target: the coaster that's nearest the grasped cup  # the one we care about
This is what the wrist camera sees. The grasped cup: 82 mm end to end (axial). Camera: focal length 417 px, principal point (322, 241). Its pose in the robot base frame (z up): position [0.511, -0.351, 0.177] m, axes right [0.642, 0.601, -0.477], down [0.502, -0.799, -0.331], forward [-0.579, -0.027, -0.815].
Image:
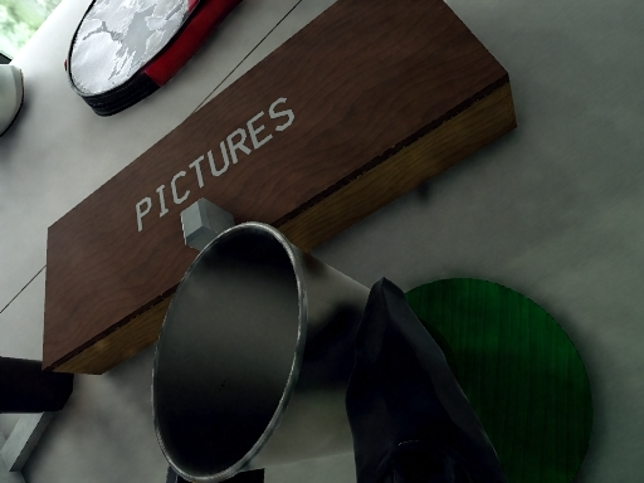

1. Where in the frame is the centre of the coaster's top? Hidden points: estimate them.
(457, 387)
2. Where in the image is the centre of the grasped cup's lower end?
(403, 377)
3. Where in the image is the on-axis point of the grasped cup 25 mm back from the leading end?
(361, 368)
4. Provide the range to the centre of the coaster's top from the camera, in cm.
17.5 cm
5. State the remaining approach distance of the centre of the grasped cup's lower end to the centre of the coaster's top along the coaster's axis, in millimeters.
Can't tell exactly when looking along the axis: probably 10 to 28 mm. A look from the side would settle it.
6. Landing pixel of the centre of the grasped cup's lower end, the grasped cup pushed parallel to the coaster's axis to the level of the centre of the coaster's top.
(414, 379)
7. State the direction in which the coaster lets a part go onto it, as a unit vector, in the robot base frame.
[0.00, 0.00, -1.00]
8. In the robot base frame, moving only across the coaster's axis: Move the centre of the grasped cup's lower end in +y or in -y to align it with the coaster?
+y
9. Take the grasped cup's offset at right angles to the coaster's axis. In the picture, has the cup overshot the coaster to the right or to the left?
It has overshot to the left.
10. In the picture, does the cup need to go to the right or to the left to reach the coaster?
It needs to go to the right.
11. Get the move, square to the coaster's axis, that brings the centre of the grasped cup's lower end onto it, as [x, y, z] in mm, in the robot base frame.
[14.3, 8.6, 0.0]
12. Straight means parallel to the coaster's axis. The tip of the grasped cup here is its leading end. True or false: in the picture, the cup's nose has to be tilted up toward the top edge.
True
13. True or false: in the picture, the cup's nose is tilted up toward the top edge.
False
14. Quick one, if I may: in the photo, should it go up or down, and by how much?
Down, 3 mm
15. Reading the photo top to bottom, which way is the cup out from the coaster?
Toward the top
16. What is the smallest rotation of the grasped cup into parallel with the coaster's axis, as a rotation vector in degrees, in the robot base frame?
[-8, 13, 0]
